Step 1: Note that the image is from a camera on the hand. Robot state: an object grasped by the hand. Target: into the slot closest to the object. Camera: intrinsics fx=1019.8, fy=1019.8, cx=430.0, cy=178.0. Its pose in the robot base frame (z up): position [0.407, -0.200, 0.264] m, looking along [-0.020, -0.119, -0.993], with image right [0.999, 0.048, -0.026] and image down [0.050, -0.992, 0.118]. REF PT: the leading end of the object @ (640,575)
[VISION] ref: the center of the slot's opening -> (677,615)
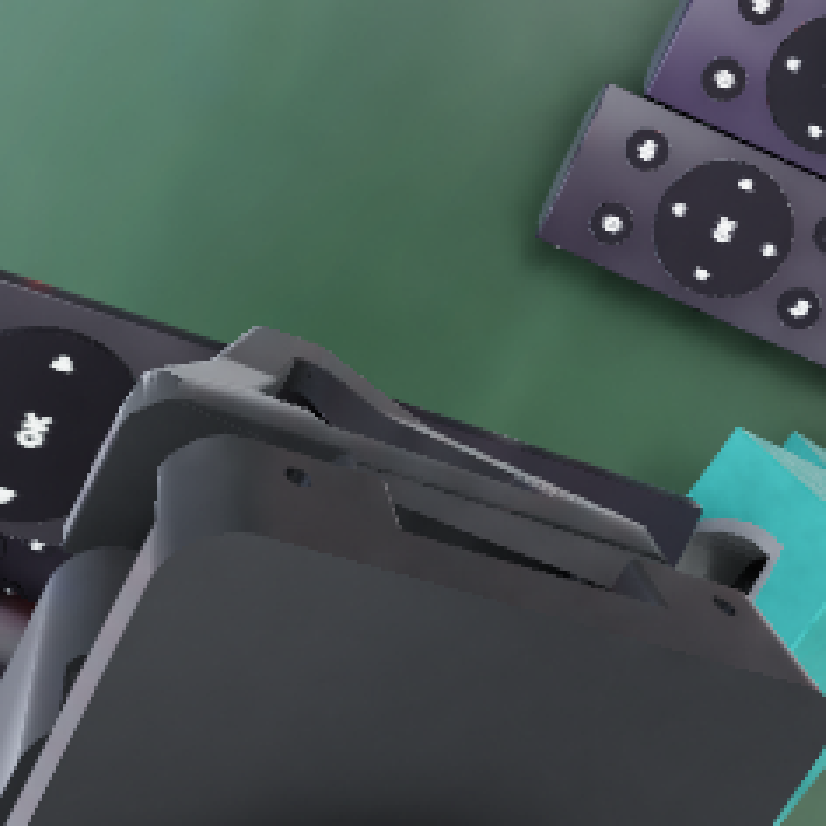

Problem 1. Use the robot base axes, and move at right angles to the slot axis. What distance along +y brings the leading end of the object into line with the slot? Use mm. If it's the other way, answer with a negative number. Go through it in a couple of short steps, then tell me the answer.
Move toward the bottom of the picture ≈ 5.7 mm, along [-0.22, -0.88, 0.42]
Move to the far side ≈ -4.4 mm, along [-0.66, -0.19, -0.72]
y: 5.7 × -0.88 + -4.4 × -0.19 = -4.2 mm
Answer: -4.2
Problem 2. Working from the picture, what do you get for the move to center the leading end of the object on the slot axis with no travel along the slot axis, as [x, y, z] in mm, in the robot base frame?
[1.7, -4.2, 5.6]
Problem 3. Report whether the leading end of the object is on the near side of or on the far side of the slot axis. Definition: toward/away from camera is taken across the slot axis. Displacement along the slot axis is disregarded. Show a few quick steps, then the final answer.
Leading end at (640,575), slot at (677,615)
Gap along the axis ≈ 9.3 mm
Pushed straight in, it lands at (665,583)
Its miss has a component of 17.8 px to the far side
Scale that way ≈ 4.08 px/mm
Offset = 17.8 / 4.08 = 4.4 mm
Answer: Far side
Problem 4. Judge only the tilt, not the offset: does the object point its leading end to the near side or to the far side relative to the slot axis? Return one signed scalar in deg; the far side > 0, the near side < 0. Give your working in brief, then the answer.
Leading end at (640,575)
50 mm back along its center line: (435,515)
If it were straight, that would be at (477,524)
The difference has a component of 50.2 px to the far side
At about 3.73 px/mm, that's 50.2 / 3.73 = 13.5 mm
Its rear end leans asin(13.5 / 50) = 16° that way, so its leading end points to the near side
Answer: -16
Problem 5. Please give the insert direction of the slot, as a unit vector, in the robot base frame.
[0.72, -0.44, -0.54]
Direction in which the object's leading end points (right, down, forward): [0.86, 0.37, 0.35]
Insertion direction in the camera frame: [0.71, 0.41, 0.58]
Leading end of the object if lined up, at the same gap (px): (651,608)
